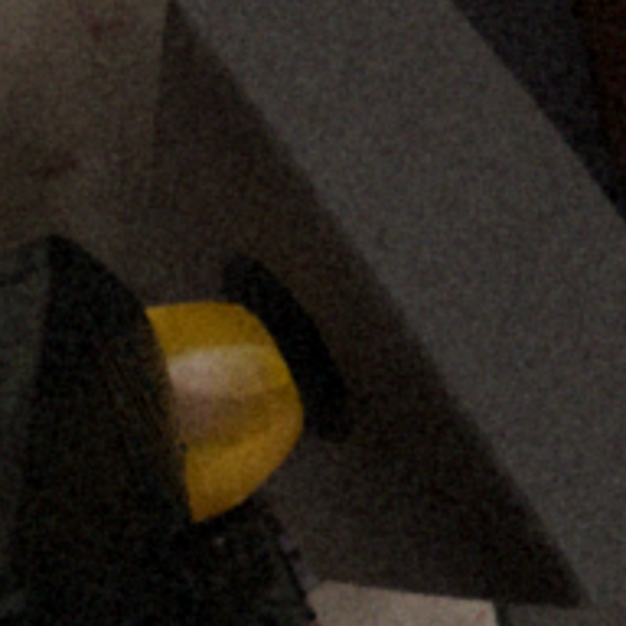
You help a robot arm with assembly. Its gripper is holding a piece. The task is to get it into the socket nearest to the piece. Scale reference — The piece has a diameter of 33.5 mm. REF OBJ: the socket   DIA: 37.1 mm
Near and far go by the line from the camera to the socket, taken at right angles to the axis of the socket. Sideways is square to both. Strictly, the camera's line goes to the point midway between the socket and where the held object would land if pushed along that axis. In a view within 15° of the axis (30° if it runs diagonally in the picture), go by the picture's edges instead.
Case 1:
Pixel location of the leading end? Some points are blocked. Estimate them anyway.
(284, 362)
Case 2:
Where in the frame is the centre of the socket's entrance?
(282, 351)
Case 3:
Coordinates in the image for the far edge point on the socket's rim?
(256, 367)
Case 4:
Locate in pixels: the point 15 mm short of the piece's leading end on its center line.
(196, 404)
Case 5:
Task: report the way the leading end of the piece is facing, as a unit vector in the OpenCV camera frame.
[0.90, -0.43, 0.01]
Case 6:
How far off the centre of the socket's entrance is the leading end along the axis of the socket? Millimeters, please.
4 mm
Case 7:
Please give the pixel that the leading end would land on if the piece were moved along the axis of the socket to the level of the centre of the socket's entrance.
(305, 349)
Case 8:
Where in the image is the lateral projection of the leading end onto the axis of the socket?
(263, 362)
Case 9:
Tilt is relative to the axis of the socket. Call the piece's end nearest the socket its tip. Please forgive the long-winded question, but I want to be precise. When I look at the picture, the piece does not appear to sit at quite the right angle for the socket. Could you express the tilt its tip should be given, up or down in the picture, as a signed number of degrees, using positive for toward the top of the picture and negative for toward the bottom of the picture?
+6°
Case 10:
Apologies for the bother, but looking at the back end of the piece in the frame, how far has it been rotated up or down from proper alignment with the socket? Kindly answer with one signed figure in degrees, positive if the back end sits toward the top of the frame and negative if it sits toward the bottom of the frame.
+6°
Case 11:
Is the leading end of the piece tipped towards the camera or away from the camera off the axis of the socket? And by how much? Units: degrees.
towards, 18°
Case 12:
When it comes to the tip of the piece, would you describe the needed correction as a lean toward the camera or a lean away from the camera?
Away
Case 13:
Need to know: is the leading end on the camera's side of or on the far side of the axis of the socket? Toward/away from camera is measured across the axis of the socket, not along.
camera's side
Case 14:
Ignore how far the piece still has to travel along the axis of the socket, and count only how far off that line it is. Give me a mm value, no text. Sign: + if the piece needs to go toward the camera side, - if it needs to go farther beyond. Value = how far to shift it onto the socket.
-10
